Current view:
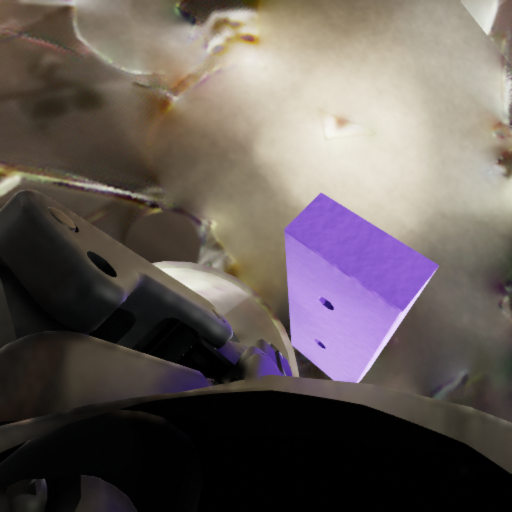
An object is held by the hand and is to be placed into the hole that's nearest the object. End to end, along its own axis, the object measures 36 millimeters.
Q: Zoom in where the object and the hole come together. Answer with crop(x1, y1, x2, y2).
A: crop(240, 270, 360, 390)
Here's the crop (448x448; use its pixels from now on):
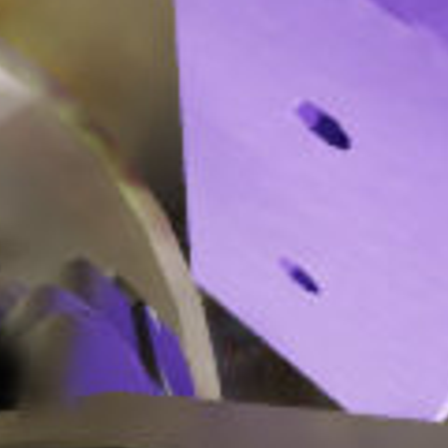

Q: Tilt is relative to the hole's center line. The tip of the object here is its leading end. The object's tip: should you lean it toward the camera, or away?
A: away

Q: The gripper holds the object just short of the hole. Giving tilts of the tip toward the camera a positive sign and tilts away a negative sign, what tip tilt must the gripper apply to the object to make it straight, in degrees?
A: -8°

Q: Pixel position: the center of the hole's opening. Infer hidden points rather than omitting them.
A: [322, 125]

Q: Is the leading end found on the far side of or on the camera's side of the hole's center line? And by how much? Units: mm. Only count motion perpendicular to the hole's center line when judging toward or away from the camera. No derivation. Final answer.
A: 2 mm to the far side

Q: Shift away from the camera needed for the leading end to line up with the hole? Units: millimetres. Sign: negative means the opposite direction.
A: -2

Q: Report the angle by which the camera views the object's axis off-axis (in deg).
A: 88

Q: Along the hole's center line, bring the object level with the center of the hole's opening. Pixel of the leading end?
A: [292, 106]

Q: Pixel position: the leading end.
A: [131, 287]

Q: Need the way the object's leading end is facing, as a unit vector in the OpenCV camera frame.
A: [0.69, -0.70, 0.16]

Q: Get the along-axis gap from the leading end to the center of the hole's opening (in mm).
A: 27
